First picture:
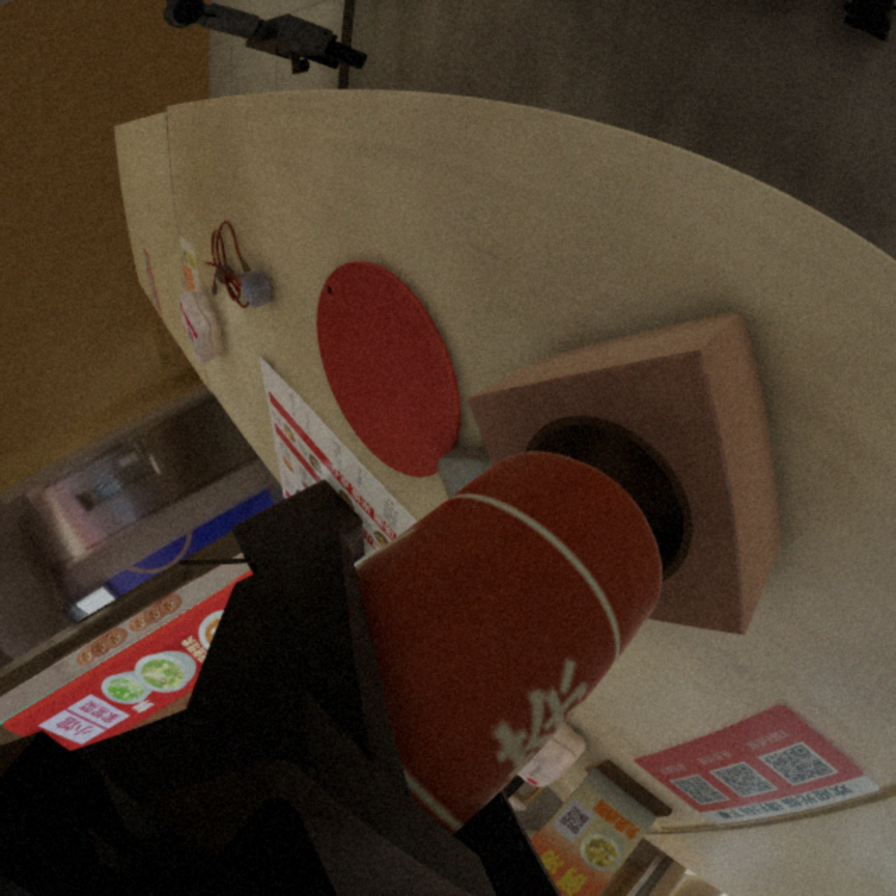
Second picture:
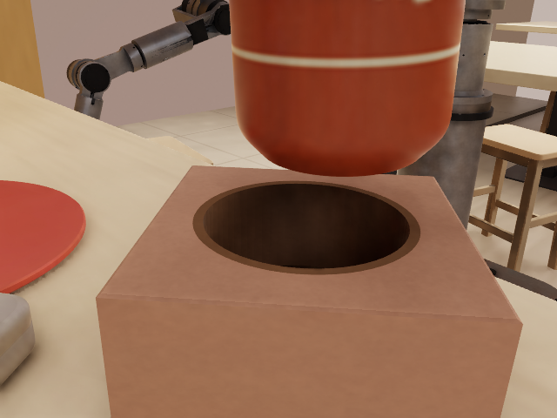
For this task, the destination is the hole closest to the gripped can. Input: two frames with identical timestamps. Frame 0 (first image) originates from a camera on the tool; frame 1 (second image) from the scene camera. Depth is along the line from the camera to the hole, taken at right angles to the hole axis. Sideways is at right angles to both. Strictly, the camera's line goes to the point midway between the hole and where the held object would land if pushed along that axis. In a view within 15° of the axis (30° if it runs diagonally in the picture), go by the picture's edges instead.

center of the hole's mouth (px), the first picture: (599, 509)
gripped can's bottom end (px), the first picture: (583, 528)
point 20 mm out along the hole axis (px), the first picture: (569, 539)
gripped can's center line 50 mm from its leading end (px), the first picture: (473, 636)
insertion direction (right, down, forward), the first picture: [0.72, -0.43, 0.55]
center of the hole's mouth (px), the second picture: (305, 218)
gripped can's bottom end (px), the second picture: (340, 147)
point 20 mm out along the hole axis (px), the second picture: (308, 160)
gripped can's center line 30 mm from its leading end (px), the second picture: (342, 51)
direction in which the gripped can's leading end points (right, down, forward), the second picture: [0.02, 0.90, 0.43]
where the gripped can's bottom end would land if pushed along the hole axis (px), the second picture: (335, 211)
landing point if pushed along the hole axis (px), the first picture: (617, 492)

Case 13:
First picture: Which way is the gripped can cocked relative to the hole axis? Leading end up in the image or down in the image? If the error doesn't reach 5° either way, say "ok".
ok

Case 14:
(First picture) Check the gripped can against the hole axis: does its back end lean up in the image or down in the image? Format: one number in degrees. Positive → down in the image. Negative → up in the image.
1

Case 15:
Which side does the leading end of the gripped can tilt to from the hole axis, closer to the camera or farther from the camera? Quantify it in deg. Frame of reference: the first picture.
closer, 4°

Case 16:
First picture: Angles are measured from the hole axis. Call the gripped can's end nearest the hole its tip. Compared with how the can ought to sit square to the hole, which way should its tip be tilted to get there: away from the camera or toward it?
Away from the camera

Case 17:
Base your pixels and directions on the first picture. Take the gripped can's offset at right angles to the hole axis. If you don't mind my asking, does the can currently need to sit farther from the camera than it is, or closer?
farther

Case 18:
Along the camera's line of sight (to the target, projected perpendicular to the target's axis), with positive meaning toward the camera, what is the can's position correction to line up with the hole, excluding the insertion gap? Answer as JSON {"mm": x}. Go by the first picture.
{"mm": -12.2}

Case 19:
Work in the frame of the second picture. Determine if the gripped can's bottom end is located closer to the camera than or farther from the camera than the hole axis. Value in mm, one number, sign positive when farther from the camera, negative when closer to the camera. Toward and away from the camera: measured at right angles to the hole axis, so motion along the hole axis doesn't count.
7.3

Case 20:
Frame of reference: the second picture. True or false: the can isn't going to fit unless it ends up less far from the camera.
True
